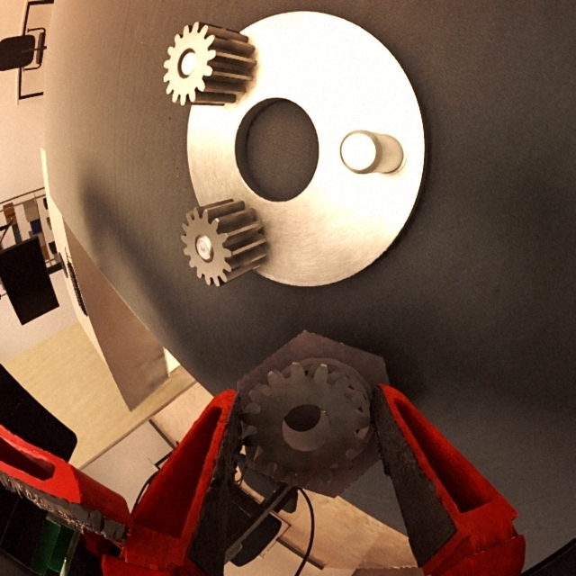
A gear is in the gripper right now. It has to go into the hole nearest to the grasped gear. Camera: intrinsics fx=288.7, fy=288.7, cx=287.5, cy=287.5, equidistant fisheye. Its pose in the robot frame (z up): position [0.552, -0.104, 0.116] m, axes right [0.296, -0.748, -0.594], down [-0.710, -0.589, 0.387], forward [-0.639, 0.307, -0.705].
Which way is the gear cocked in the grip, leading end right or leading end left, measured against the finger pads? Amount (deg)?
left, 1 degree
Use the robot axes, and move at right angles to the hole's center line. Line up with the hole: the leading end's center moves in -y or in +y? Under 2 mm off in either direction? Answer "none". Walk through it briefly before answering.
Move right ≈ 7.6 mm, along [0.31, -0.75, -0.59]
Move down in the image ≈ -0.1 mm, along [-0.34, -0.66, 0.66]
y: 7.6 × -0.75 + -0.1 × -0.66 = -5.6 mm
Answer: -y
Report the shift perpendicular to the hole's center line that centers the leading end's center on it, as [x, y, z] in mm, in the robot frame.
[2.3, -5.6, -4.5]
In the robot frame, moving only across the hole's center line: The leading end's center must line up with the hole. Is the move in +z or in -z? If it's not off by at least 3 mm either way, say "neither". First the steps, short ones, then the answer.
Move right ≈ 7.6 mm, along [0.31, -0.75, -0.59]
Move down in the image ≈ -0.1 mm, along [-0.34, -0.66, 0.66]
z: 7.6 × -0.59 + -0.1 × 0.66 = -4.6 mm
Answer: -z
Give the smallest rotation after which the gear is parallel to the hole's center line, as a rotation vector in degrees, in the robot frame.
[-4, 9, 8]
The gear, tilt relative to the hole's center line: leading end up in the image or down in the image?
up
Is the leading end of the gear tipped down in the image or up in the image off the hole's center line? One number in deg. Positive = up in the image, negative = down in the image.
13
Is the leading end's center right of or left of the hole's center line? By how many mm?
left, 7.6 mm
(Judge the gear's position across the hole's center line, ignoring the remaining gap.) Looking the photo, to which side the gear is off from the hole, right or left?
Left
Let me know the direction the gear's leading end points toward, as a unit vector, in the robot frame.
[-0.80, 0.16, -0.58]
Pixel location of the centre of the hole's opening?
[319, 413]
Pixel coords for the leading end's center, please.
[301, 413]
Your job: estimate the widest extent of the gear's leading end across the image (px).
105 px
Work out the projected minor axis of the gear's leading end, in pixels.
100 px
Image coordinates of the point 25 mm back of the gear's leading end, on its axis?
[306, 427]
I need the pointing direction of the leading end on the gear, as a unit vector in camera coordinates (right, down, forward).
[-0.01, 0.25, 0.97]
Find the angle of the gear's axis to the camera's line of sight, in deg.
11 degrees
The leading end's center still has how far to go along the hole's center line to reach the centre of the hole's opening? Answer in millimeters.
Hard to tell from nearly end-on: about 0 to 10 mm. A side view would help.
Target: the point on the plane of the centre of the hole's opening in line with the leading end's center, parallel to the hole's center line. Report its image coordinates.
[301, 414]
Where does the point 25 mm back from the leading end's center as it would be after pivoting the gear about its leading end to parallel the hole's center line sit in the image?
[304, 411]
